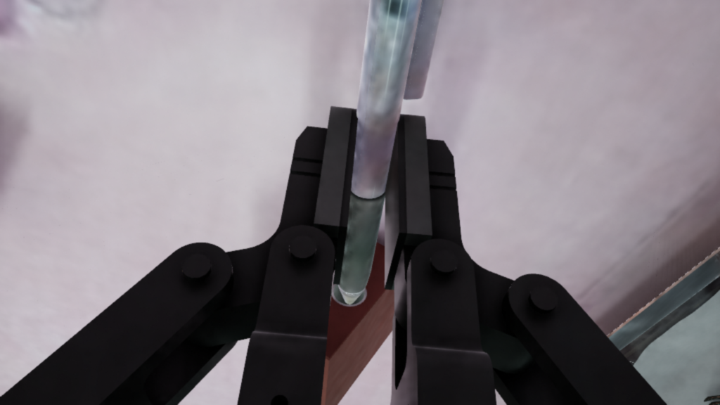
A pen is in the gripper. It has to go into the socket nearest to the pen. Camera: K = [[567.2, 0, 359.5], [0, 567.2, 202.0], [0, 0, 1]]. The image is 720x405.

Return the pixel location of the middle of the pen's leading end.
(349, 300)
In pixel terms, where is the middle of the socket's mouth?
(349, 292)
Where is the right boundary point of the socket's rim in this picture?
(364, 293)
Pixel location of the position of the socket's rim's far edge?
(350, 280)
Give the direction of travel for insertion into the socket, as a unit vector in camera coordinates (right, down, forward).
[-0.09, 0.75, 0.66]
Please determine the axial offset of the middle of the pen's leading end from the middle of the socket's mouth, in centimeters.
0.87
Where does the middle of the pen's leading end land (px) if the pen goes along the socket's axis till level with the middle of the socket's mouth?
(347, 316)
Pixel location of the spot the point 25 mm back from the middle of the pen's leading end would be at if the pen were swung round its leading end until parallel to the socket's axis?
(355, 248)
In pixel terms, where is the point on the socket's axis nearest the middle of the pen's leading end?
(351, 275)
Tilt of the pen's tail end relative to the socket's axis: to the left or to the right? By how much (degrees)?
1.0° right
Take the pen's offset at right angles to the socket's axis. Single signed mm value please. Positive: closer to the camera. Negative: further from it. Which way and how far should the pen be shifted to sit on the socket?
-10.8
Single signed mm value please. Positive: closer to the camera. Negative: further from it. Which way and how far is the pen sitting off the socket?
10.8
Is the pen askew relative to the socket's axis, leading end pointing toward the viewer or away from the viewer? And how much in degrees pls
4.4° away
